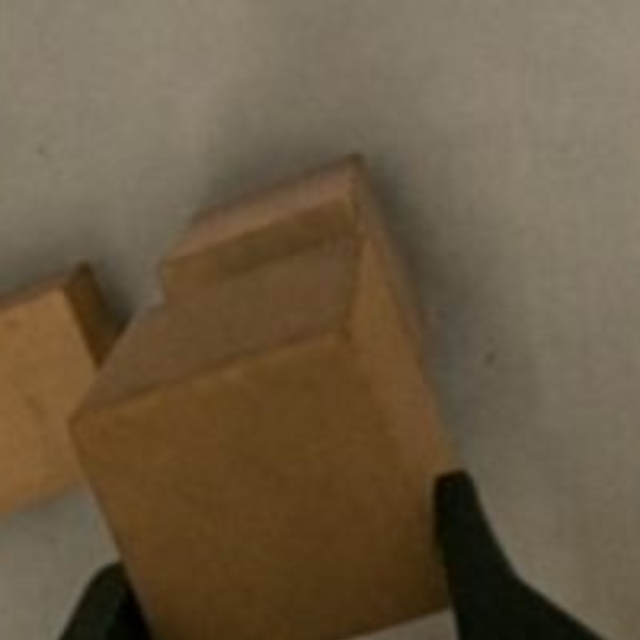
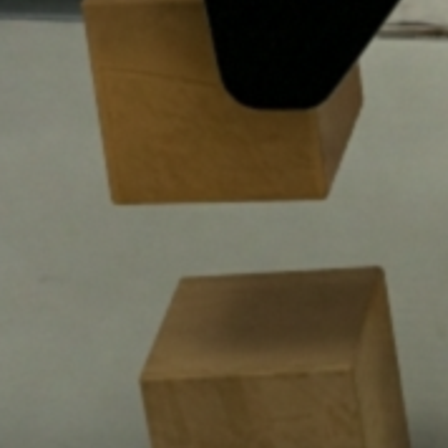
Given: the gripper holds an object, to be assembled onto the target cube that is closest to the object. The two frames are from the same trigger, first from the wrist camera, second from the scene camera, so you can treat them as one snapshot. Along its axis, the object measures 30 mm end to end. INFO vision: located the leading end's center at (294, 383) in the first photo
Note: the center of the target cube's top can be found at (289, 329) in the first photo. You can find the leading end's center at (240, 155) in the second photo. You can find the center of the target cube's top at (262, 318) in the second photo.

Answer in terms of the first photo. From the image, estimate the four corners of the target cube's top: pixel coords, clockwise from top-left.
(149, 267), (350, 191), (431, 391), (230, 463)
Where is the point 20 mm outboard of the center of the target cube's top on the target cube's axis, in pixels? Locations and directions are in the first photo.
(272, 385)
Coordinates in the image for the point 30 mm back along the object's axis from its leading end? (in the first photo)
(260, 515)
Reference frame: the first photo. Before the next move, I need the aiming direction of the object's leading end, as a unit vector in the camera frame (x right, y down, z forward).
[0.09, -0.11, 0.99]
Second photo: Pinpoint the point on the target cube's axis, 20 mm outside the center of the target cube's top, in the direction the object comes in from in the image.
(241, 187)
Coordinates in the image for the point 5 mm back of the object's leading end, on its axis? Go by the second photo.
(235, 121)
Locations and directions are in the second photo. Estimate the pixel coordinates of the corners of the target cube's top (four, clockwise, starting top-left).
(178, 274), (385, 262), (352, 365), (135, 377)
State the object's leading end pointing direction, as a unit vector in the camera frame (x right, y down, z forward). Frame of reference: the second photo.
[0.10, 0.90, 0.42]
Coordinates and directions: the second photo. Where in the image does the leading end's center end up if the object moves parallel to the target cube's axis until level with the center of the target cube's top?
(265, 307)
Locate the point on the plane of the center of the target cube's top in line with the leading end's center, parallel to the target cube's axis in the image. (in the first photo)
(312, 319)
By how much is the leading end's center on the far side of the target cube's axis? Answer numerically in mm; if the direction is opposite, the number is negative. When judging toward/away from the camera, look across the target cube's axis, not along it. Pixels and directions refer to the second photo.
3
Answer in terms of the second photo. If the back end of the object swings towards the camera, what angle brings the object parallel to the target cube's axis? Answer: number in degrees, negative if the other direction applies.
-1
